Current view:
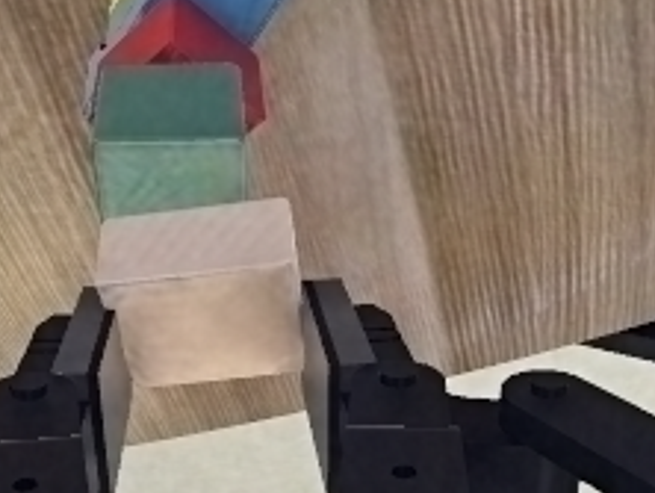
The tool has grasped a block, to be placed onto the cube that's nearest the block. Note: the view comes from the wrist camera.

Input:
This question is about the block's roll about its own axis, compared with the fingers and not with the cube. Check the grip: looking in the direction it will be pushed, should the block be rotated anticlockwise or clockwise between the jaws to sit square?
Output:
It should be rotated clockwise between the jaws.
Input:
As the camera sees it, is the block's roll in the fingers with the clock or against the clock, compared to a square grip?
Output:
against the clock
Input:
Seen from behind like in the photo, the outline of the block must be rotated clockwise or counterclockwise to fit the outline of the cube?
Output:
clockwise
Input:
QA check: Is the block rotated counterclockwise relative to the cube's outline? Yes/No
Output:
Yes
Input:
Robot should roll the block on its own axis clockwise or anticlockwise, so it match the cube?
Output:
clockwise
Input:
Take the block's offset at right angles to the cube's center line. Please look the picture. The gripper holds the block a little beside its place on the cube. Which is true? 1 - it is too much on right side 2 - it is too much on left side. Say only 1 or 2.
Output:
1
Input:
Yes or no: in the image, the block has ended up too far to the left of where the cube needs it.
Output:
No
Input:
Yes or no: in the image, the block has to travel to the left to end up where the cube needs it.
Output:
Yes
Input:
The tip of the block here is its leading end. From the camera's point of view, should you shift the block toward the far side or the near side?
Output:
The far side
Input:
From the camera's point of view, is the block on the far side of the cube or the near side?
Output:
The near side
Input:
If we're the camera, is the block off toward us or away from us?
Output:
toward us
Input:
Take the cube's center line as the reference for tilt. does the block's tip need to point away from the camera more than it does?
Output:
yes
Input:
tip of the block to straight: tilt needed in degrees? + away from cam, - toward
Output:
+6°
